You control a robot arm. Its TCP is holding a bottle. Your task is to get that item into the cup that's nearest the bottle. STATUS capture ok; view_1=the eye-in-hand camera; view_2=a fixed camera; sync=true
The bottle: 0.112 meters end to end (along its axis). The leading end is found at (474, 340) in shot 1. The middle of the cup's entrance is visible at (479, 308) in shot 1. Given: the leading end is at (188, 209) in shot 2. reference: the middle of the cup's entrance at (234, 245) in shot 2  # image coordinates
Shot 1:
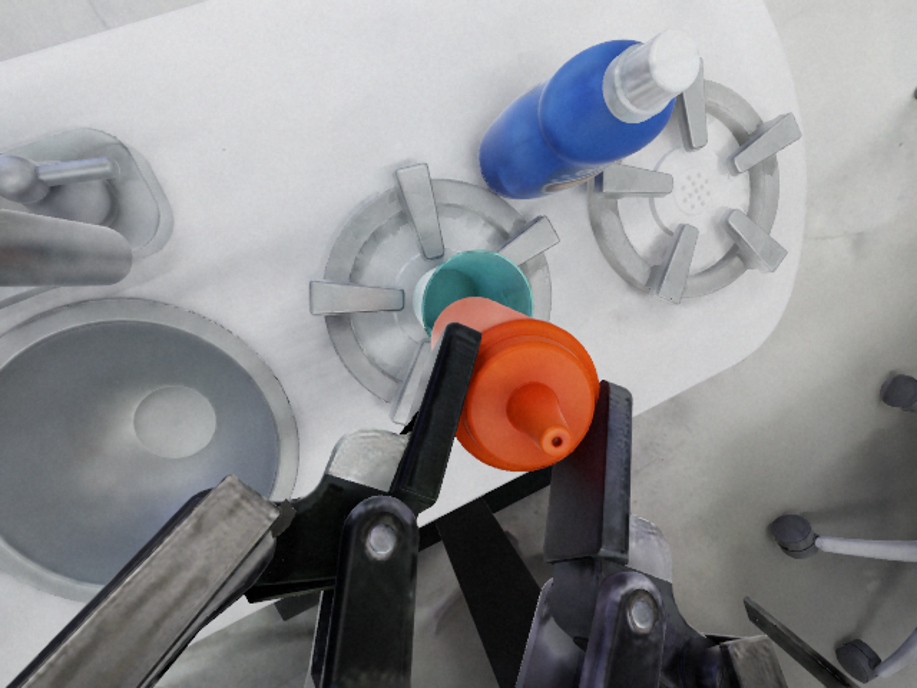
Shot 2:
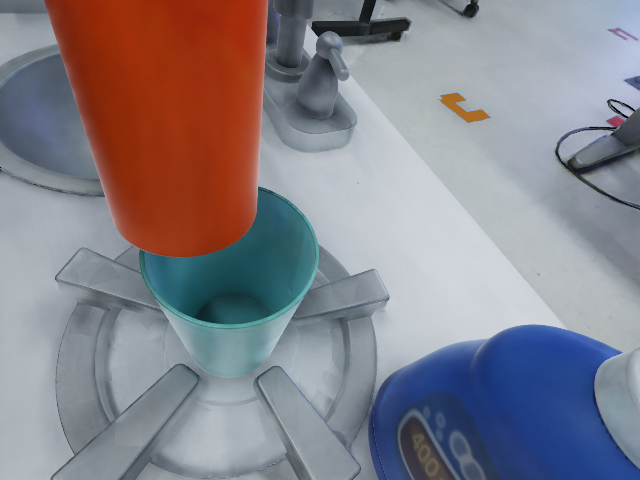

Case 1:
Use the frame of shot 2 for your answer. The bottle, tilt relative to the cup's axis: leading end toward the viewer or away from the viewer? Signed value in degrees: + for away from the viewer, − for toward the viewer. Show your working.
Leading end at (188, 209)
30 mm back along its center line: (175, 98)
If it were straight, that would be at (175, 109)
The difference has a component of 12.8 px away from the viewer
At about 3.06 px/mm, that's 12.8 / 3.06 = 4.2 mm
Its tail end leans asin(4.2 / 30) = 8° that way, so its leading end points toward the viewer
=> -8
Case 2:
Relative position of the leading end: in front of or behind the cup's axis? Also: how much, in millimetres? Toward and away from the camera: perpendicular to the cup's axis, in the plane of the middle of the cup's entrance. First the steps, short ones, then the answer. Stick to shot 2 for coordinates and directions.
Shot 2: leading end at (188, 209), cup at (234, 245)
Shot 1: leading end at (474, 340), cup at (479, 308)
Let g be the gap along the axis, d the offset away from shot 2's camera, and s the offset to the right in shot 2
s ≈ -11.4 mm
In shot 2 it looks 9.3 mm out along the axis: 0.57 g + 0.82 d + 0.08 s = 9.3
In shot 1 it looks 1.0 mm out along the axis: 0.28 g - 0.9 d - 0.34 s = 1.0
Solving: g = 9.2 mm, d = 6.1 mm
=> 6.1 mm behind
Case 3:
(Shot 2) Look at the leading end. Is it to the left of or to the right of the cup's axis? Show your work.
Leading end at (188, 209), cup at (234, 245)
Gap along the axis ≈ 9.0 mm
Pushed straight in, it lands at (191, 229)
Its miss has a component of 42.3 px to the left
Scale that way ≈ 3.72 px/mm
Offset = 42.3 / 3.72 = 11.4 mm
=> Left
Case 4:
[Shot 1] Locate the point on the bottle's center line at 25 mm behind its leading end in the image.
(483, 351)
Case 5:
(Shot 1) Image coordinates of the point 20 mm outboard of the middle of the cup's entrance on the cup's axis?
(493, 312)
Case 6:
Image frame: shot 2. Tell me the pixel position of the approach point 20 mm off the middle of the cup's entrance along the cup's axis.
(235, 197)
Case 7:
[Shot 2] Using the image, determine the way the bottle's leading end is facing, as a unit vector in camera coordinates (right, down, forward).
[-0.17, 0.69, 0.71]
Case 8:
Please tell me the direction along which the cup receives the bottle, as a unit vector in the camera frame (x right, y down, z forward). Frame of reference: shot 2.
[-0.20, 0.58, 0.79]
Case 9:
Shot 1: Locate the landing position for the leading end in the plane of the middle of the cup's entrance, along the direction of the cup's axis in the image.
(468, 337)
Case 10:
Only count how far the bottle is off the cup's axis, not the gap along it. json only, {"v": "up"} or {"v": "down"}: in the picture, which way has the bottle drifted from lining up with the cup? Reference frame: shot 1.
{"v": "down"}
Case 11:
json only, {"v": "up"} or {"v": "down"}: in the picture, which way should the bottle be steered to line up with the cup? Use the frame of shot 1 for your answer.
{"v": "up"}
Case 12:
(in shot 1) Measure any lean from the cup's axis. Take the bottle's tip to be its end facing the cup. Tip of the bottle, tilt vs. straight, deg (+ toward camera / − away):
-7°
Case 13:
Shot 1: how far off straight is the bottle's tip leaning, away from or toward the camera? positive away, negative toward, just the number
+7°
